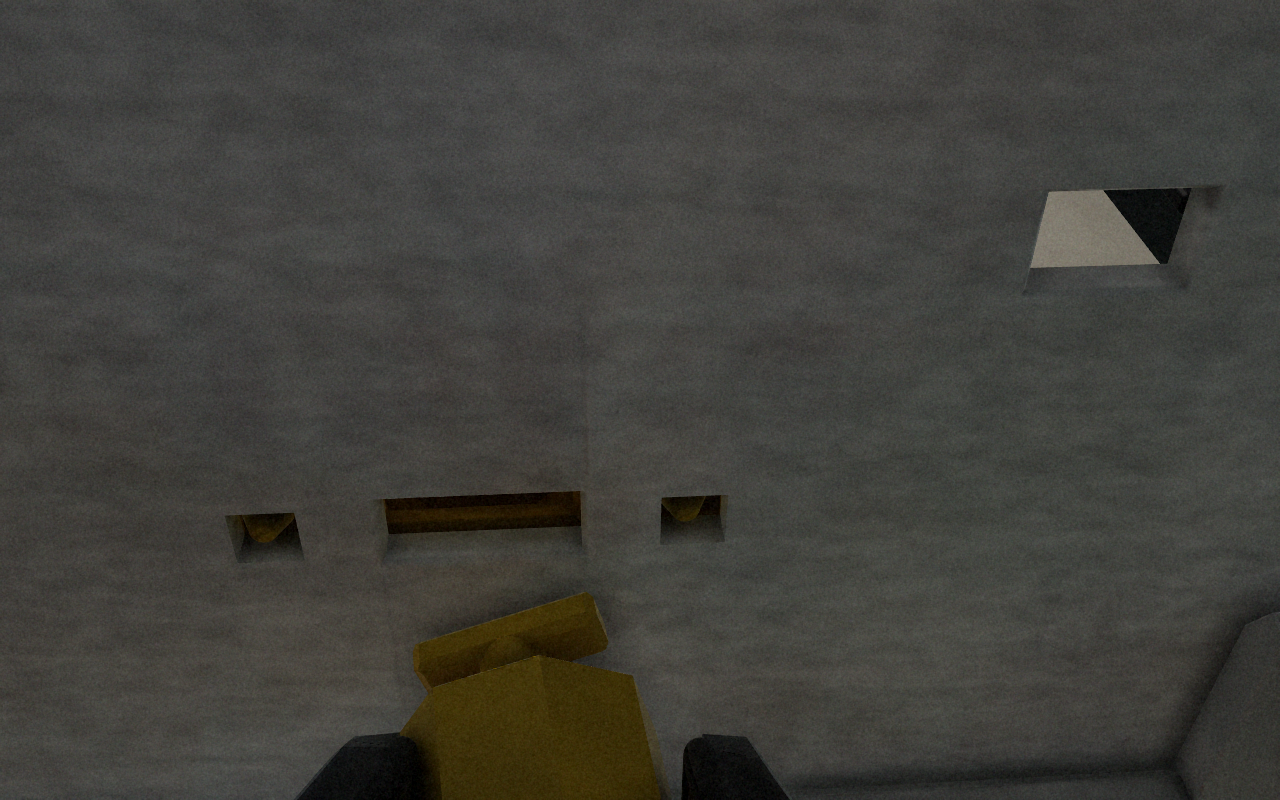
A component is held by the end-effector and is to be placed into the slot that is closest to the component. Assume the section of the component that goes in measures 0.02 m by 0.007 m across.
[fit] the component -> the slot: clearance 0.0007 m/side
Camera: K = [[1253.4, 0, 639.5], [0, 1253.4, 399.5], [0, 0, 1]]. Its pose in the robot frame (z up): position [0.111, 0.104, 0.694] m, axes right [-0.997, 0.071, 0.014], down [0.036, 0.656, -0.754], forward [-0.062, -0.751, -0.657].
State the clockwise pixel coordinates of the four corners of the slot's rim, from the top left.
(375, 503), (580, 495), (582, 553), (385, 562)
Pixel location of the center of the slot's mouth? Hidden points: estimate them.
(481, 529)
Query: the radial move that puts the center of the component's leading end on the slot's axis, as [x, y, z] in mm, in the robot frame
[2.5, -0.3, 8.2]
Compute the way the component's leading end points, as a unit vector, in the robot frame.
[0.12, -0.99, 0.01]
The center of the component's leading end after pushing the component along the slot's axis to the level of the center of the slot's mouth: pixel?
(509, 580)
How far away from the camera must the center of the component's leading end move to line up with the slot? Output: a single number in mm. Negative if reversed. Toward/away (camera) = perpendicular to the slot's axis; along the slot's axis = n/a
-8.0
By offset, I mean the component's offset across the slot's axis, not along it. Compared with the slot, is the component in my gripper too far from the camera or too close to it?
It's too far from the camera.
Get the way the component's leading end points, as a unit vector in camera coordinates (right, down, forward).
[-0.19, -0.65, 0.73]
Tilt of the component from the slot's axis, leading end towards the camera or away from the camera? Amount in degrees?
Towards, 2°
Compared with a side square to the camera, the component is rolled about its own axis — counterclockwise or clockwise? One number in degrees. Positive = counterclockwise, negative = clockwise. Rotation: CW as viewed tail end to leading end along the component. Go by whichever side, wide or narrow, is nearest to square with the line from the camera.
12
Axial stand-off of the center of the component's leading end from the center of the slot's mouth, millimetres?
7.3 mm
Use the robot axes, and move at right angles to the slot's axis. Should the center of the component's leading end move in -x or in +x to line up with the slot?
+x
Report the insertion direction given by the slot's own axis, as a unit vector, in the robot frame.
[0.00, -1.00, -0.04]
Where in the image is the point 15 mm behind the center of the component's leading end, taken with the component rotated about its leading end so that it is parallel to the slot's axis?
(507, 747)
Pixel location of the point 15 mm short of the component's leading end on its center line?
(526, 750)
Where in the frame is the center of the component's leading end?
(508, 630)
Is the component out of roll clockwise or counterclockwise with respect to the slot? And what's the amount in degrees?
Counterclockwise, 14°
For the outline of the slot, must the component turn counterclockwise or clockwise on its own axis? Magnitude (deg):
Clockwise, 14°
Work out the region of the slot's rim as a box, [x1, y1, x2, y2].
[375, 495, 582, 562]
